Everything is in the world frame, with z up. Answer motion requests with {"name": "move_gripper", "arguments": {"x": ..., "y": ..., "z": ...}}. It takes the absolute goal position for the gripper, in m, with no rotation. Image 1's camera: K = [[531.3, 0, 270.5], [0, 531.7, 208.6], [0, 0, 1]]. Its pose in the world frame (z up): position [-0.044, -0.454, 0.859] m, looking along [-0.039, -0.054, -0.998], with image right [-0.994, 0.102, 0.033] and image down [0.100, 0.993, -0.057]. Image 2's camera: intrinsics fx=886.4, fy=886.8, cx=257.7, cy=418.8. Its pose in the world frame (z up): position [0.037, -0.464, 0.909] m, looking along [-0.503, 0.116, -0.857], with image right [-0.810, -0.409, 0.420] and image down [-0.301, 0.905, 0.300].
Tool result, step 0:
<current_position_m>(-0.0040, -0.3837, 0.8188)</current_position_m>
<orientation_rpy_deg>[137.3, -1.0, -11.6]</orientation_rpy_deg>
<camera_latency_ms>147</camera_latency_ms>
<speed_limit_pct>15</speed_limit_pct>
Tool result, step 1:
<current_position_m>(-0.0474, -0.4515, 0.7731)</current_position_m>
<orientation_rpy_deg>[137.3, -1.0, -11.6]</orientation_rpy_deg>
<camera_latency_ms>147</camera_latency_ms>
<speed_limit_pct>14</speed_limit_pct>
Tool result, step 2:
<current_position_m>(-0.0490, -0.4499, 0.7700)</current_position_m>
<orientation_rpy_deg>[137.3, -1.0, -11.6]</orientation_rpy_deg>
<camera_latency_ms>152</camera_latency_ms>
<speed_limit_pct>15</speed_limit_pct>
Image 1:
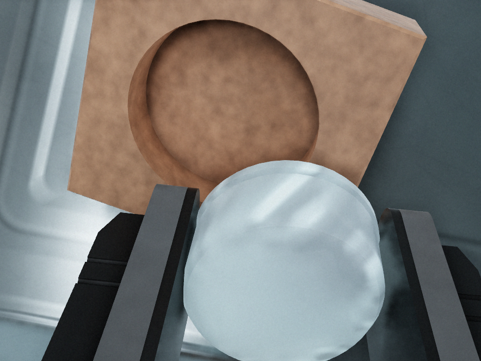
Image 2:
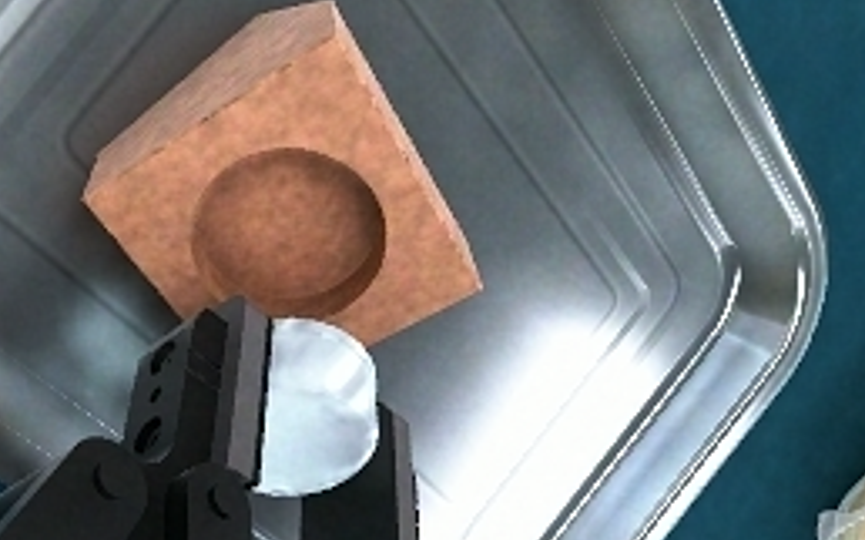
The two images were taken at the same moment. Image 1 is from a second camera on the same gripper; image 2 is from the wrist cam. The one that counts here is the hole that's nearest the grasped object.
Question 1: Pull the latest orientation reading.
[137.3, -1.0, -11.6]
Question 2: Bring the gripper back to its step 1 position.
{"name": "move_gripper", "arguments": {"x": -0.0474, "y": -0.4515, "z": 0.7731}}
